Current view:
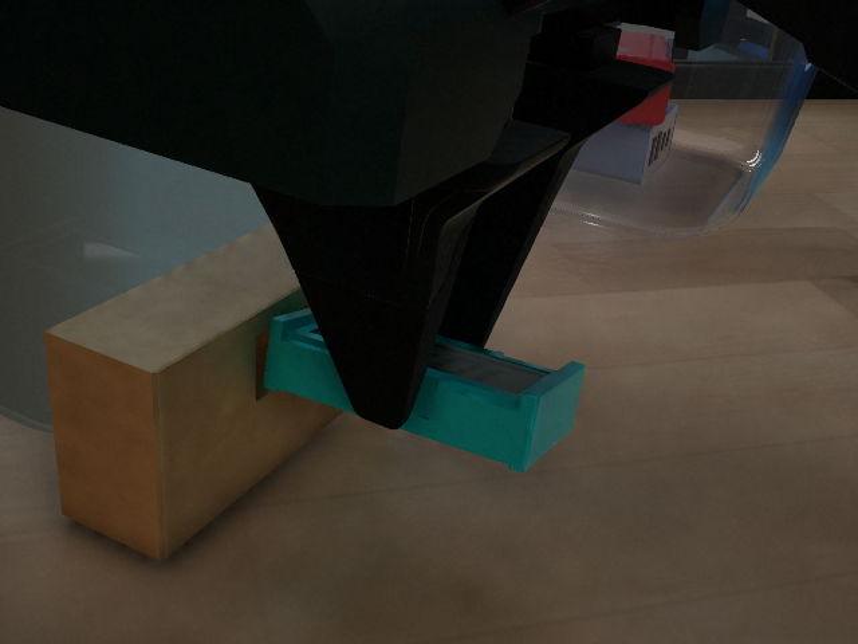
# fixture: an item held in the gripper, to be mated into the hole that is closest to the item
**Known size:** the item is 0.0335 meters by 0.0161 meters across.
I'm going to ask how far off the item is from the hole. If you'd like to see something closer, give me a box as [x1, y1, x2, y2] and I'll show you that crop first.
[180, 80, 700, 600]
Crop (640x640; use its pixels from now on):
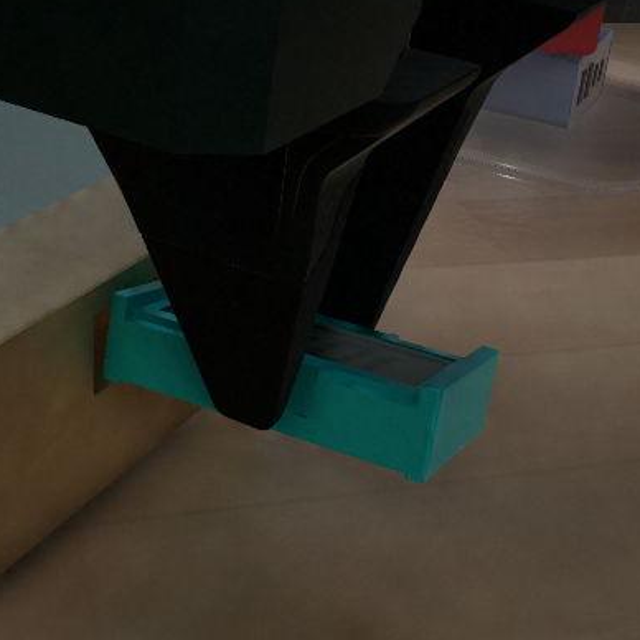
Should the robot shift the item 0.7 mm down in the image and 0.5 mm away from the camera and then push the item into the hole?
Not yet. Twist the item 13° counterclockwise, as seen from its tail end. Then make that move, and guide it straight in.
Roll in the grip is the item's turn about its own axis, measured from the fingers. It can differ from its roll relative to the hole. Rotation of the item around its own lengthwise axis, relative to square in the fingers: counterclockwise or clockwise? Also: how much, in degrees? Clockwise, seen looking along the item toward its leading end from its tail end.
Clockwise, 11°
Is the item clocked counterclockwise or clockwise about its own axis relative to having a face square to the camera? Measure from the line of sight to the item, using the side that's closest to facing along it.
Counterclockwise
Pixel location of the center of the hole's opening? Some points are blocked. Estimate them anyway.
[147, 320]
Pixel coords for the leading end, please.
[155, 319]
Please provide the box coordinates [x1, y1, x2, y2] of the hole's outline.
[93, 250, 197, 397]
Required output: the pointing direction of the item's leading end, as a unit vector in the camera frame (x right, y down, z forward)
[-0.89, -0.25, 0.38]
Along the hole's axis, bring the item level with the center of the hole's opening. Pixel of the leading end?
[147, 316]
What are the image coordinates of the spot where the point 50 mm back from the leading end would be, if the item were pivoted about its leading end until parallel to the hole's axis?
[395, 401]
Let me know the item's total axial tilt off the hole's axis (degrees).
2°
